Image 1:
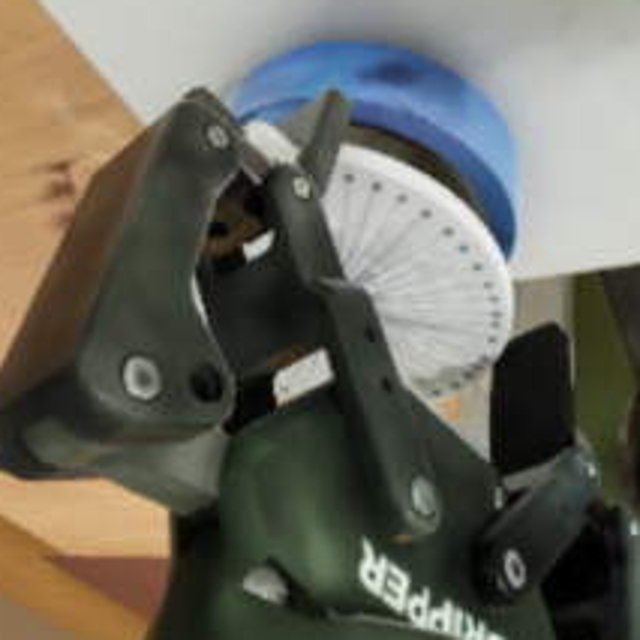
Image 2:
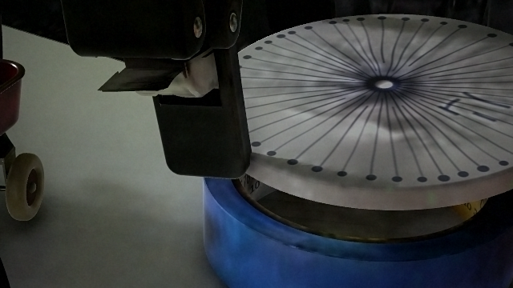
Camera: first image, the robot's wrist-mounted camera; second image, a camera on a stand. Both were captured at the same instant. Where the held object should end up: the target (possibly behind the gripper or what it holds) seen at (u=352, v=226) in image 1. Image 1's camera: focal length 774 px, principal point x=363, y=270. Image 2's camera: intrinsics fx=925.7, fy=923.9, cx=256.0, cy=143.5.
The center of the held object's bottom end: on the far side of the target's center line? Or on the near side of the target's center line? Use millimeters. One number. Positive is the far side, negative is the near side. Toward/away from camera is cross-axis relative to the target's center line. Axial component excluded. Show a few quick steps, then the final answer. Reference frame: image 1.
Image 1: leading end at x=330, y=285, target at x=352, y=226
Image 2: leading end at x=387, y=109, target at x=363, y=169
Let g be the gap along the axis, d the offset away from image 1's camera, and s the offset to the right in image 1
s ≈ -1.9 mm
In image 1 it looks 18.2 mm out along the axis: 0.75 g + 0.66 d = 18.2
In image 2 it looks 5.5 mm across the axis (right is positive): 0.89 d - 0.45 s = 5.5
Solving: g = 19.7 mm, d = 5.2 mm
Answer: 5.2
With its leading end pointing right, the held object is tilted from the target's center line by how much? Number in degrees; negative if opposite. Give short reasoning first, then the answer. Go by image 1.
Leading end at x=330, y=285
10 mm back along its center line: x=322, y=311
If it were straight, that would be at x=323, y=313
The difference has a component of 1.5 px left
At about 3.58 px/mm, that's 1.5 / 3.58 = 0.4 mm
Its back end leans asin(0.4 / 10) = 2° that way, so its leading end points right
Answer: 2
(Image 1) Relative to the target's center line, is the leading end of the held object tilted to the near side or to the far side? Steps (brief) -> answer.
If it were straight, the held object would be seen about 53° from end-on
It's seen about 48° from end-on
Its back end leans 53 - 48 = 5° to the near side, so its leading end points to the far side
Answer: far side
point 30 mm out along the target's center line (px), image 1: x=332, y=305
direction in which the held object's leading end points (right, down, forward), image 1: [0.20, -0.69, 0.70]
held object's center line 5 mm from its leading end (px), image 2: x=387, y=94
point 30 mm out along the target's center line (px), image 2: x=371, y=76
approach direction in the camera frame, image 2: [-0.02, 0.89, 0.46]
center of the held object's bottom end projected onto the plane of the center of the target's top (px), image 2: x=382, y=169
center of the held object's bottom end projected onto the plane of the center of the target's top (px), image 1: x=343, y=235
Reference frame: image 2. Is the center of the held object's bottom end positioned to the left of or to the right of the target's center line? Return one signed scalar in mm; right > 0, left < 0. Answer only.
5.4
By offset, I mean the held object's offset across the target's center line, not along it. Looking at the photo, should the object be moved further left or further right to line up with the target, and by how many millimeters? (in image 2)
Further left, 5.4 mm
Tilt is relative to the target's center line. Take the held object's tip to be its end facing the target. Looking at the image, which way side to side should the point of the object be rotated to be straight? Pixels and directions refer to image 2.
Left
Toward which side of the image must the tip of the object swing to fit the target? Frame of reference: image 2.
Left
